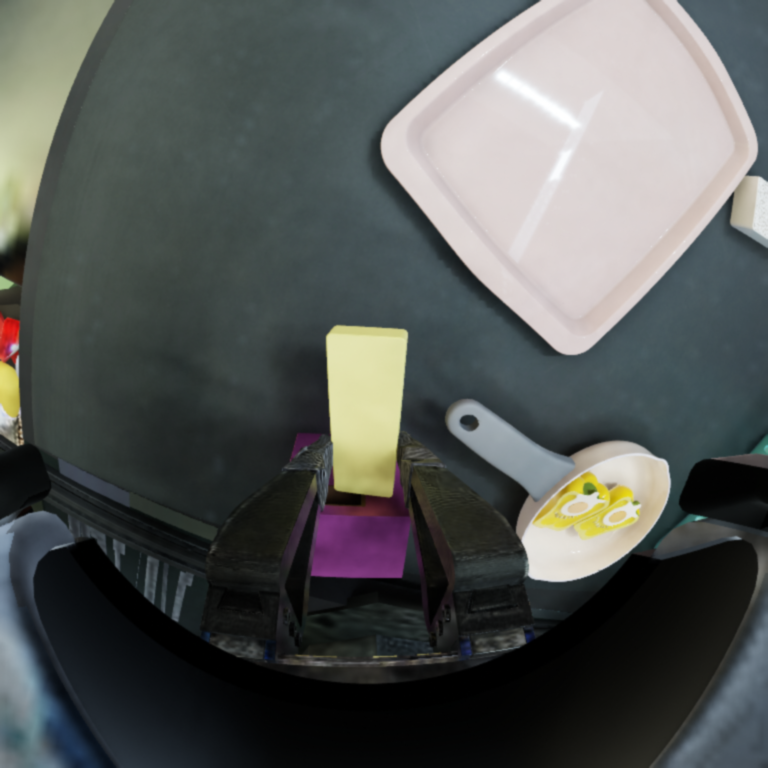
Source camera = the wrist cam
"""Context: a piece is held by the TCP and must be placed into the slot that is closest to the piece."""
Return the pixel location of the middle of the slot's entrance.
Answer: (330, 495)
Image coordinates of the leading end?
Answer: (364, 487)
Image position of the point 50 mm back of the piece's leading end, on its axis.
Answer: (365, 394)
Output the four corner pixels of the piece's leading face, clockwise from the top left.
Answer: (339, 475), (394, 482), (391, 499), (334, 491)
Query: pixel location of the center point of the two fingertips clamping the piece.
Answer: (364, 438)
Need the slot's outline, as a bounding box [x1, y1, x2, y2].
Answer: [297, 484, 361, 505]
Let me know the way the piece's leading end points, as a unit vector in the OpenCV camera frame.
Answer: [-0.04, 0.85, 0.53]
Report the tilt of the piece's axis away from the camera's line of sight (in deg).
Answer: 42°
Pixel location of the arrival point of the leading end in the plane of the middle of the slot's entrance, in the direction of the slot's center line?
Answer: (364, 490)
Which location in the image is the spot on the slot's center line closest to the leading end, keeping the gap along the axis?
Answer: (330, 492)
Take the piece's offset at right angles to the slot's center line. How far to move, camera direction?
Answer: 3.9 mm toward the camera.
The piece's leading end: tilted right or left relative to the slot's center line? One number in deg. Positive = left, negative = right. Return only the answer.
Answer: -2
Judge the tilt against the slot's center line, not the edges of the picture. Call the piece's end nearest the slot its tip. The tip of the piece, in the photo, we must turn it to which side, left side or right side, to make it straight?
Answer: left
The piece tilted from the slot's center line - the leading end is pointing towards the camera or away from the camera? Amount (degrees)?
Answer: Away, 8°
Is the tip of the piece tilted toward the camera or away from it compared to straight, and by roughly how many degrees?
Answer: Away from the camera, 8°
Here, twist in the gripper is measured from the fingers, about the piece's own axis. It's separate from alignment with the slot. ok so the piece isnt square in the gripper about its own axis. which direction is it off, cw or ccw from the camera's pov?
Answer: cw
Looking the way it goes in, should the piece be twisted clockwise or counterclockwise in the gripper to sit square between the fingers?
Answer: It should be twisted counterclockwise in the gripper.
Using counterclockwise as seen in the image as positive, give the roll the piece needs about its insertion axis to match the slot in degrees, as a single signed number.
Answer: 9
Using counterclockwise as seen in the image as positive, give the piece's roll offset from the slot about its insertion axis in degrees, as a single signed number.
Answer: -9
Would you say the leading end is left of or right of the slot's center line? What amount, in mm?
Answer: Right, 15.4 mm
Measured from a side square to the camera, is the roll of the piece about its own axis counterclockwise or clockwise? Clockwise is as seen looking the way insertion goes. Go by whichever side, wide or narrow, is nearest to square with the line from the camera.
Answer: Clockwise
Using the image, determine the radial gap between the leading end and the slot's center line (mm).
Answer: 15.9 mm
